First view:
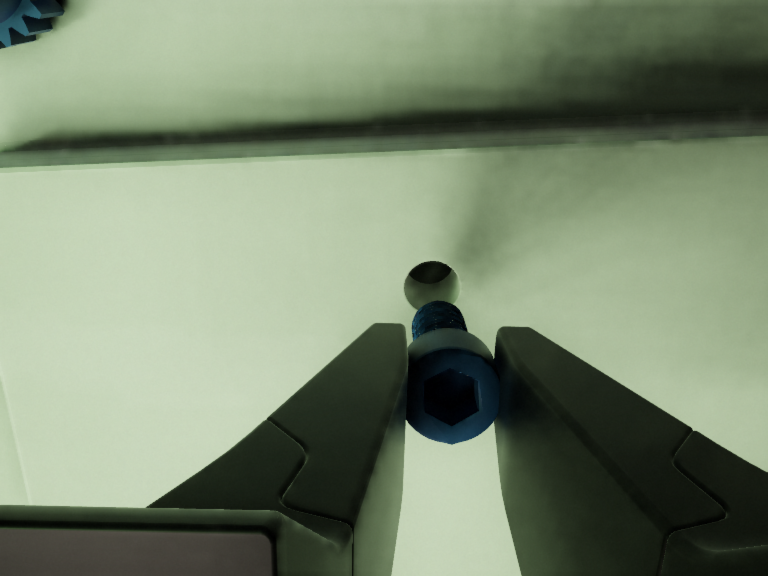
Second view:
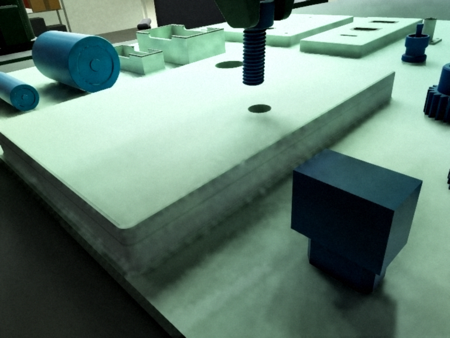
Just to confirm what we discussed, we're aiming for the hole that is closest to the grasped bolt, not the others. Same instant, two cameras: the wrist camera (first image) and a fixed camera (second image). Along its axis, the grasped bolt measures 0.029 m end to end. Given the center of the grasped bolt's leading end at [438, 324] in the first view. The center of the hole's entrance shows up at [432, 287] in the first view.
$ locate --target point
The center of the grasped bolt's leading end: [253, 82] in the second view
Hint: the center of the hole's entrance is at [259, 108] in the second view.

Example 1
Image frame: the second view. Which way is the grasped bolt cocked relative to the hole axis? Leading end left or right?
Left
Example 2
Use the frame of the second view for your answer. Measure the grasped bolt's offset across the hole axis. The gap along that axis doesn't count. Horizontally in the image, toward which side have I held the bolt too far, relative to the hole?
The left.
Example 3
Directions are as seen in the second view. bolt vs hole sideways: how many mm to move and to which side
2.1 mm, right
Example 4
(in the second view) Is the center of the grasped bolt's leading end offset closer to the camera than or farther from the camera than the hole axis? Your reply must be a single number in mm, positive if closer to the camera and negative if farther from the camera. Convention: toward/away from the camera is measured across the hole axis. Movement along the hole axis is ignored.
-1.2
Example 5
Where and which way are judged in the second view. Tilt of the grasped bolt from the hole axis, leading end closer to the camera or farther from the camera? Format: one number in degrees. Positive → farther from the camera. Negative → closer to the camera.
3
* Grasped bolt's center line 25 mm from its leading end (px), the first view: [448, 387]
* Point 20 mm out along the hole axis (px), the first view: [438, 337]
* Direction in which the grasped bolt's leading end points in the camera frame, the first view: [0.01, -0.27, 0.96]
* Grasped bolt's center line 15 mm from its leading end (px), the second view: [254, 41]
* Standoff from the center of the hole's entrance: 10.0 mm
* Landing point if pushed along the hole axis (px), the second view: [254, 107]
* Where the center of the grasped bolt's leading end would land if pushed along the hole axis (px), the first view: [435, 301]
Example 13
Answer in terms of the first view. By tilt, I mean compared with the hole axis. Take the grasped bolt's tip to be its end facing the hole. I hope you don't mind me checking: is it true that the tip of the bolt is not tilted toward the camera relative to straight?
Yes
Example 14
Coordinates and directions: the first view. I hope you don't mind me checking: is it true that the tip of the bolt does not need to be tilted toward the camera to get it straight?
No
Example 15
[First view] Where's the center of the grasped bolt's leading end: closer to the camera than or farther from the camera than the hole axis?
Farther
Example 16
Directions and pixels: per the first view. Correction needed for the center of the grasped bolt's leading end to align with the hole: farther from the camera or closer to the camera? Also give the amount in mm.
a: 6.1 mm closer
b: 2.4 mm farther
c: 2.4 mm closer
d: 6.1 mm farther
c
